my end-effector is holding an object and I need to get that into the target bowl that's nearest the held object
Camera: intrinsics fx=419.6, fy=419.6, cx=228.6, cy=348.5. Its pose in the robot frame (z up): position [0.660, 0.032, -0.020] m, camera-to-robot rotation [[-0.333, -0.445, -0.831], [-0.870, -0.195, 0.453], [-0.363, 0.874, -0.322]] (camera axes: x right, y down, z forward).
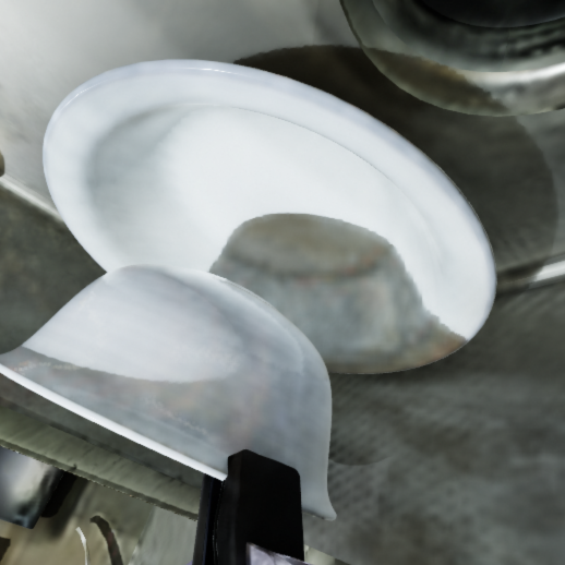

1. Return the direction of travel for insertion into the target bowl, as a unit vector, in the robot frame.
[0.00, 0.00, -1.00]
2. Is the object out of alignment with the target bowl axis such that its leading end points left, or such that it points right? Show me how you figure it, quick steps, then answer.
Leading end at (229, 305)
50 mm back along its center line: (182, 405)
If it were straight, that would be at (186, 405)
The difference has a component of 3.7 px left
At about 2.36 px/mm, that's 3.7 / 2.36 = 1.6 mm
Its rear end leans asin(1.6 / 50) = 2° that way, so its leading end points right
=> Right
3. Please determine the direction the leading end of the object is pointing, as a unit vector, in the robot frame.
[0.08, -0.08, -0.99]
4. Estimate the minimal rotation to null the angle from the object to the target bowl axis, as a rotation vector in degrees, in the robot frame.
[5, 5, 0]
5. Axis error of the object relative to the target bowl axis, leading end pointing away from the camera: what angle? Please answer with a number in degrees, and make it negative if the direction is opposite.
-6
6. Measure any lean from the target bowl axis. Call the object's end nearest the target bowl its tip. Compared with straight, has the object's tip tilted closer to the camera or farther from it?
Closer to the camera.
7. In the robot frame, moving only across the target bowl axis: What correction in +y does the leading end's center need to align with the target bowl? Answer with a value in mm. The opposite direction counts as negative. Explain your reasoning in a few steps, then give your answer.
Move right ≈ 4.0 mm, along [-0.51, -0.86, 0.00]
Move away from the camera ≈ -15.3 mm, along [-0.86, 0.51, 0.00]
y: 4.0 × -0.86 + -15.3 × 0.51 = -11.2 mm
=> -11.2
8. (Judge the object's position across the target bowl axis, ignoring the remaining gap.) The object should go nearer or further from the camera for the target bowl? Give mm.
Nearer, 15.3 mm.
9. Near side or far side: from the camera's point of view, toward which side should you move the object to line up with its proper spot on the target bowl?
Near side
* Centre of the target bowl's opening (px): (250, 279)
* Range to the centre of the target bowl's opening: 18.2 cm
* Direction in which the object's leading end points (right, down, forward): [0.41, -0.89, 0.21]
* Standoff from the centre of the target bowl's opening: 8.1 mm
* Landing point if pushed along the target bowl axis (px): (236, 290)
